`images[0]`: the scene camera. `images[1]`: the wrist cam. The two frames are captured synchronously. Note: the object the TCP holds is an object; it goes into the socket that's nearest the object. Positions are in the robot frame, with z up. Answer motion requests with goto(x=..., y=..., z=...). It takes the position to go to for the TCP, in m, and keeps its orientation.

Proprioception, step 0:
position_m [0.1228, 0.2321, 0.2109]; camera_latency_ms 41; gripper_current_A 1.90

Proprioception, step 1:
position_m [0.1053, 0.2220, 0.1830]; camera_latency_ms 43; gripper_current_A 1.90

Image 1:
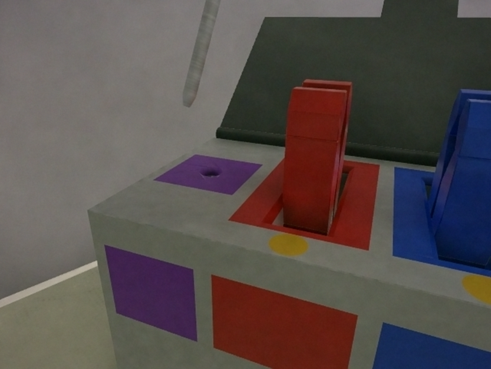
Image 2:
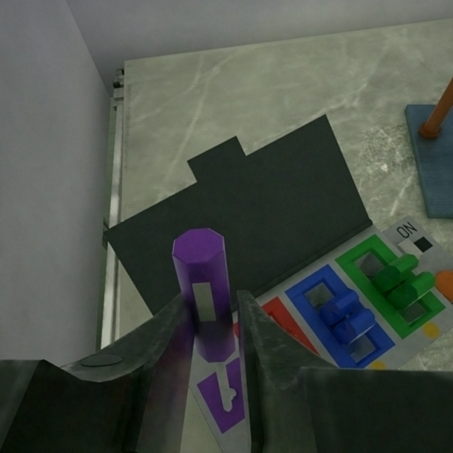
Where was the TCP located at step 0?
[0.1228, 0.2321, 0.2109]
